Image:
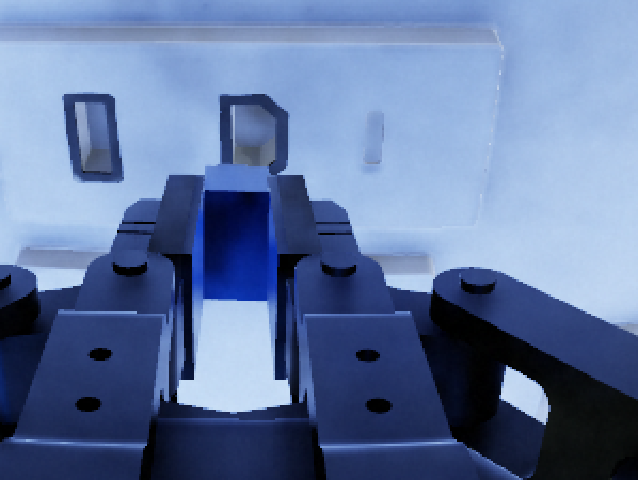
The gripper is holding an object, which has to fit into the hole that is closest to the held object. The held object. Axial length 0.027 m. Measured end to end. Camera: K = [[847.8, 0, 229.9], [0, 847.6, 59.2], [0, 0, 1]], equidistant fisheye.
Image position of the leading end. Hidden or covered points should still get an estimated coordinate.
[234, 202]
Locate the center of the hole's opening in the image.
[253, 140]
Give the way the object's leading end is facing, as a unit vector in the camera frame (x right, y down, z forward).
[0.00, -0.13, 0.99]
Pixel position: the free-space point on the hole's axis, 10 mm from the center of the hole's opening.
[251, 165]
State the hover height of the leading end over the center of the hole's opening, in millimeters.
19.9
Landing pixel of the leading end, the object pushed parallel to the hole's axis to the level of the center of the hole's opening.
[239, 150]
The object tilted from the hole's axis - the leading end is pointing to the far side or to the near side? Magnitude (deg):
20° to the far side
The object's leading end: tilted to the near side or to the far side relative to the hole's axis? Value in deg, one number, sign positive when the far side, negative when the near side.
20
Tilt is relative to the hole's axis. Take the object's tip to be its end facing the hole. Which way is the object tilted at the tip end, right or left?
Left
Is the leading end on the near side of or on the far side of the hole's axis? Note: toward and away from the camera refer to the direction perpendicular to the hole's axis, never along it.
Far side
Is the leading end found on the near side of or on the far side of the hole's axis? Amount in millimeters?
2.9 mm to the far side
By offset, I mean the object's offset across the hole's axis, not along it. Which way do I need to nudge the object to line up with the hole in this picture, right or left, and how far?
Right, 3.0 mm
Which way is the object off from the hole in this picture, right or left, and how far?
Left, 3.0 mm
